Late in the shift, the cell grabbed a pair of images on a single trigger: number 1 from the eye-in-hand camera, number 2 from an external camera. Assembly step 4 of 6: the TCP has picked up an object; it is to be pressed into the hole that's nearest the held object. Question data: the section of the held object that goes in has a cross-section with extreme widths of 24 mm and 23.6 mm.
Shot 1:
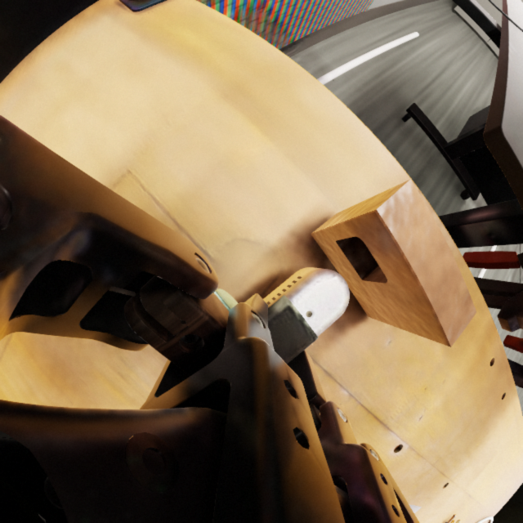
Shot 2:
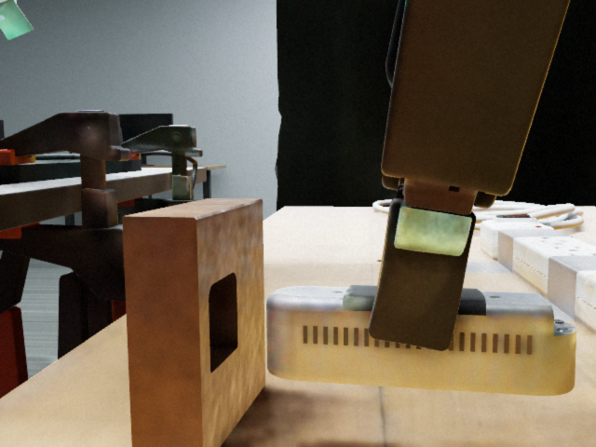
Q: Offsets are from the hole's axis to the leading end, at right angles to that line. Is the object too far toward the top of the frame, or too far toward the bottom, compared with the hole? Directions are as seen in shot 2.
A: Too far toward the bottom

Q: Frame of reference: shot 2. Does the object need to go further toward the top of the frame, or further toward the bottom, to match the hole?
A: Further toward the top

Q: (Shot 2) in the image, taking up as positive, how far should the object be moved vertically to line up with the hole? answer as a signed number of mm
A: +2 mm
